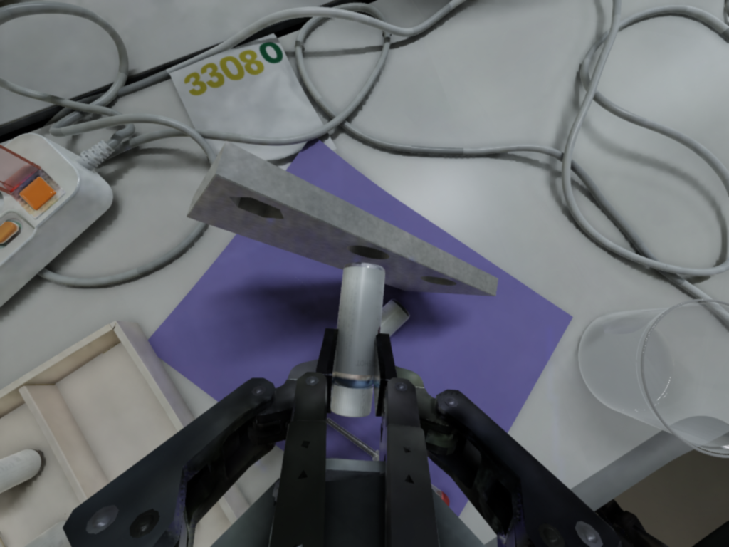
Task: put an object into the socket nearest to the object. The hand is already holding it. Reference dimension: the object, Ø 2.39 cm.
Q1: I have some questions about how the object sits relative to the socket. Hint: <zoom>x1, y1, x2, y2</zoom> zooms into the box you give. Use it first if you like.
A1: <zoom>250, 190, 470, 410</zoom>
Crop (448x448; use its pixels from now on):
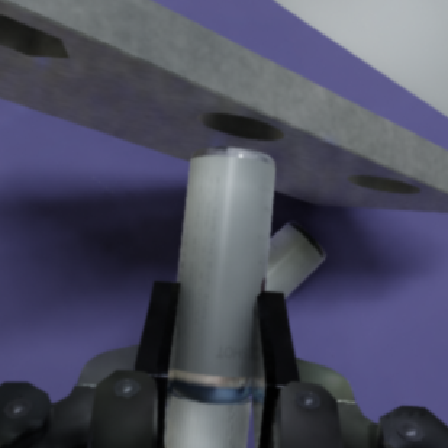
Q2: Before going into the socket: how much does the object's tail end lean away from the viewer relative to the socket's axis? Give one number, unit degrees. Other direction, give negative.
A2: -1
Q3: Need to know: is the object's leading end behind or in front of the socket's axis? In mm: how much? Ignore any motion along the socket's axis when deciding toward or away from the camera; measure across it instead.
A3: 1 mm behind
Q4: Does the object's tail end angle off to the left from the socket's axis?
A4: No
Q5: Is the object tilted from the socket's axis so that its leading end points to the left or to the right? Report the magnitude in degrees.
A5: 7° left
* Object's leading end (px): [234, 155]
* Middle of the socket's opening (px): [240, 127]
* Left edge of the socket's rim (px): [197, 117]
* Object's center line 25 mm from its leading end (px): [225, 244]
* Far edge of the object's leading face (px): [232, 163]
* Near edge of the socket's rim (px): [242, 116]
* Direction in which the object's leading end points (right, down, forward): [0.10, -0.98, 0.19]
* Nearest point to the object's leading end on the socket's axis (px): [234, 154]
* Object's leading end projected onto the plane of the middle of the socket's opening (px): [240, 127]
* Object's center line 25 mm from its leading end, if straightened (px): [214, 242]
